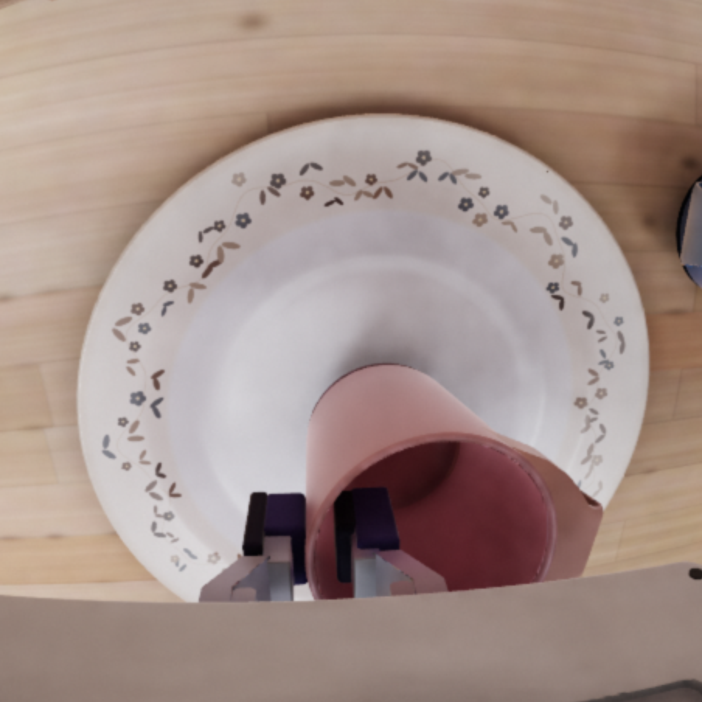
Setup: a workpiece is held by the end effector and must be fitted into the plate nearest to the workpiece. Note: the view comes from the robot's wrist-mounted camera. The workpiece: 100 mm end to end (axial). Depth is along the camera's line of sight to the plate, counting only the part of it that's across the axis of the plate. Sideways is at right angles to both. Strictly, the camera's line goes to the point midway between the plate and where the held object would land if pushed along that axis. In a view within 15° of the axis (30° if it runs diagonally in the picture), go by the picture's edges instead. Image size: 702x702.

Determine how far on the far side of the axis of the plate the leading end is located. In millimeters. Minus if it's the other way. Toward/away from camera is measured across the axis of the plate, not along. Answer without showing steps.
-3
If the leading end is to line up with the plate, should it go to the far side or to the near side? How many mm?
3 mm to the far side
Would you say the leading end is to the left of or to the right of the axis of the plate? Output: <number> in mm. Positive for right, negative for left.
-1
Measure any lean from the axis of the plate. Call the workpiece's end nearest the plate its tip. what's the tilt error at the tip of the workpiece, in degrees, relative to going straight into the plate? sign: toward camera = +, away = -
-8°
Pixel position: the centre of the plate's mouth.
[383, 435]
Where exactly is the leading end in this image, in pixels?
[383, 436]
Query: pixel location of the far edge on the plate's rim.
[456, 622]
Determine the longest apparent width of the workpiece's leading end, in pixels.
151
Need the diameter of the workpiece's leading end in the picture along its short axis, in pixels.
139
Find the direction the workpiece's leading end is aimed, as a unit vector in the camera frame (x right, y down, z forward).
[-0.08, -0.28, 0.96]
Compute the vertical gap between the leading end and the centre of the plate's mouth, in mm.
6
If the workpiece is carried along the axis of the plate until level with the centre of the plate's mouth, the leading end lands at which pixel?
[380, 430]
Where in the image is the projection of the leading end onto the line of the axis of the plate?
[386, 441]
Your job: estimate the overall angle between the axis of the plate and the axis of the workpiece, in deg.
8
